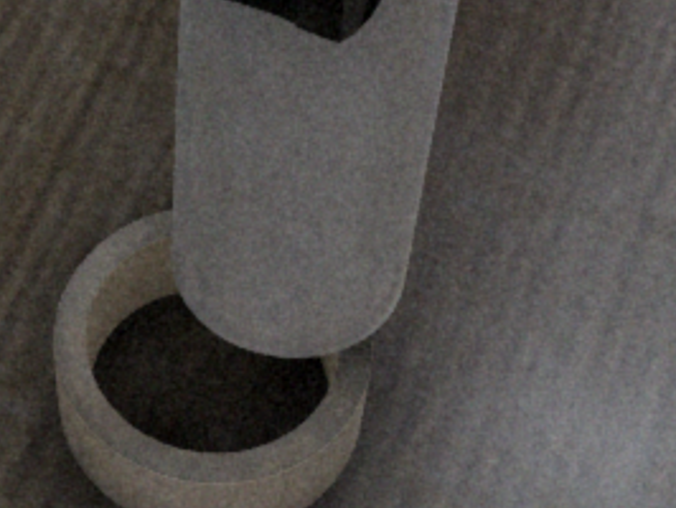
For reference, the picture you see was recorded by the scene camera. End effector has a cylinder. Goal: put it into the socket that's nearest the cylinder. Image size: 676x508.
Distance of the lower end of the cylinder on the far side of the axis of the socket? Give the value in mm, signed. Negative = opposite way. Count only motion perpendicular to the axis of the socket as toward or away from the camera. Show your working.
Leading end at [287, 263], socket at [211, 337]
Gap along the axis ≈ 7.5 mm
Pushed straight in, it lands at [283, 292]
Its miss has a component of 51.0 px farther from the camera
Scale that way ≈ 6.69 px/mm
Offset = 51.0 / 6.69 = 7.6 mm
So: 7.6

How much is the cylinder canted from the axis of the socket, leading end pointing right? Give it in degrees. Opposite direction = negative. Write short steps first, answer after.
Leading end at [287, 263]
30 mm back along its center line: [304, 108]
If it were straight, that would be at [301, 127]
The difference has a component of 1.2 px right
At about 8.79 px/mm, that's 1.2 / 8.79 = 0.1 mm
Its back end leans asin(0.1 / 30) = 0° that way
So: 0

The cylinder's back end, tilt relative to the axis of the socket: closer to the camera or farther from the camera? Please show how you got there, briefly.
If it were straight, the cylinder would be seen about 32° from end-on
It's seen about 37° from end-on
Its back end leans 37 - 32 = 5° farther from the camera, so its leading end points closer to the camera
So: Farther

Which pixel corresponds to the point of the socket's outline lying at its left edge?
[86, 324]

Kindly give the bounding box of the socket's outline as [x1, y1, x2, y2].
[86, 231, 338, 452]

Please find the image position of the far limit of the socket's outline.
[221, 230]

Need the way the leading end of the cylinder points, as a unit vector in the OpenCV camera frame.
[0.06, 0.67, 0.74]

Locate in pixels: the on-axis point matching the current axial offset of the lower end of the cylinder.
[213, 308]
